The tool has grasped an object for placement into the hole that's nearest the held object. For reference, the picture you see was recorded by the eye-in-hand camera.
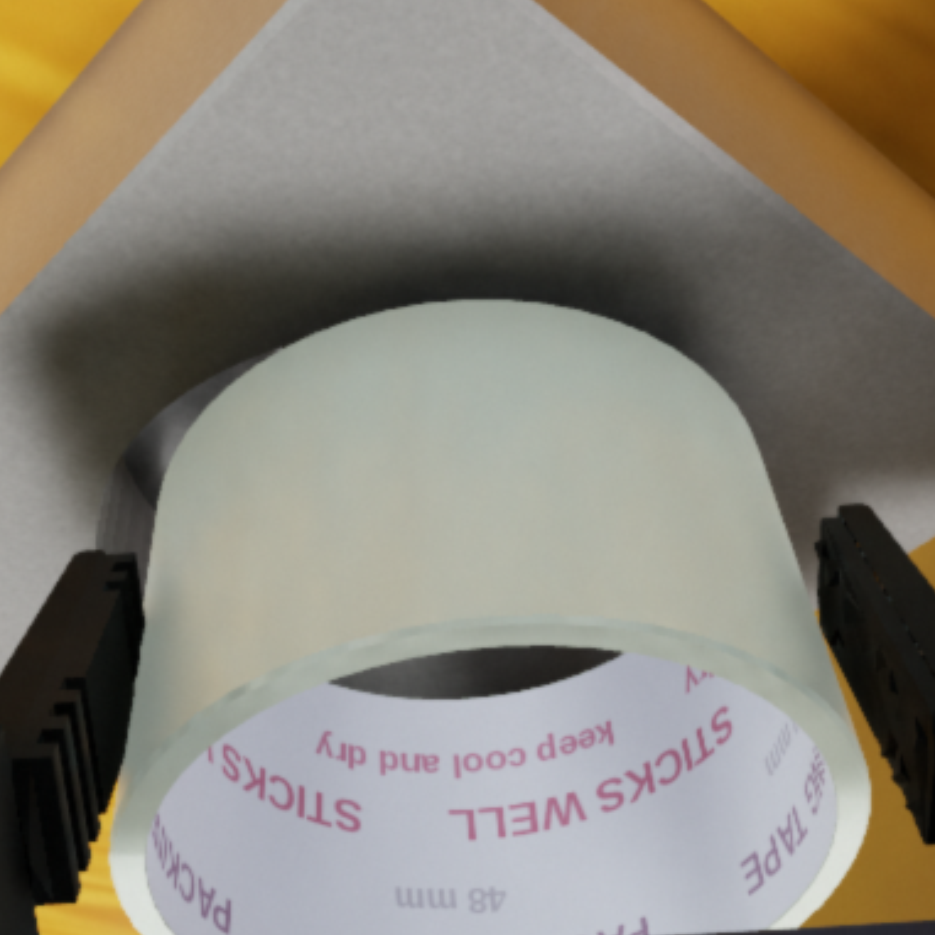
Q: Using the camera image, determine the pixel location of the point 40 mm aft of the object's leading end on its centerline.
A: (489, 797)
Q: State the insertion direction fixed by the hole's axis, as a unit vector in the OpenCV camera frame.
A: [-0.07, -0.63, 0.78]
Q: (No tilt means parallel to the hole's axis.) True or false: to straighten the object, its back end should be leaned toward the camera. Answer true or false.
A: false
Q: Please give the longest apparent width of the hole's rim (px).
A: 616 px
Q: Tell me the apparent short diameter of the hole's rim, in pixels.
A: 391 px
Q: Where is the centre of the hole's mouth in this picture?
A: (408, 549)
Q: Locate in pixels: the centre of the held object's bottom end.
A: (463, 531)
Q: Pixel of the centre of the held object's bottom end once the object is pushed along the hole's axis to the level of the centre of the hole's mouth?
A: (461, 505)
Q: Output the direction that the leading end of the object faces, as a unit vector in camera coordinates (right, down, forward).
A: [-0.07, -0.58, 0.81]
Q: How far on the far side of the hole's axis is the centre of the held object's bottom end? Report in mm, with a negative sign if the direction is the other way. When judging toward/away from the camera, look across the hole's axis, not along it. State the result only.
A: -9.1
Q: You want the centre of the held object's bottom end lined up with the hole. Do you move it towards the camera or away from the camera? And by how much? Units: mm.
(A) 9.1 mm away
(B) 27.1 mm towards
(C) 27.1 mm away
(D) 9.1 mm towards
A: A
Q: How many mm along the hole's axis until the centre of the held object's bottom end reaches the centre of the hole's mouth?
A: 4.7 mm
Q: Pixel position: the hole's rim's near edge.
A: (388, 327)
